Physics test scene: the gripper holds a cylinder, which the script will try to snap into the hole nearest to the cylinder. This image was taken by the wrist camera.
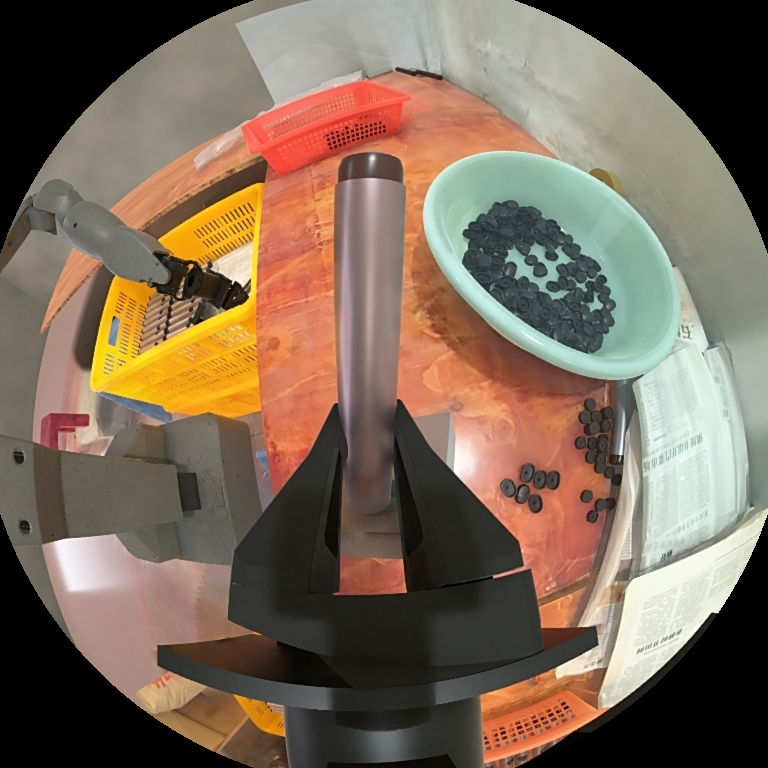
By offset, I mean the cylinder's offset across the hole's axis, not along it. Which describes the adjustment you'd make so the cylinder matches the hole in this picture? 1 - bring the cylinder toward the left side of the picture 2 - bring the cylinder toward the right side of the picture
2
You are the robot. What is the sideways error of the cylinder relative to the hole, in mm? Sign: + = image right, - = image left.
-6.5 mm
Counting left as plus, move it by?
-6.5 mm
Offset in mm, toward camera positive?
3.8 mm
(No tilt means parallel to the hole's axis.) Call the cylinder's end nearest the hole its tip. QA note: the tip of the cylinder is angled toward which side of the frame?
Left
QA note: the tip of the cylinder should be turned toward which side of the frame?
Right
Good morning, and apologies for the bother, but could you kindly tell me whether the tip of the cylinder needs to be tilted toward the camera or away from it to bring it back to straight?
Toward
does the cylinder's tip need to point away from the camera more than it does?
no
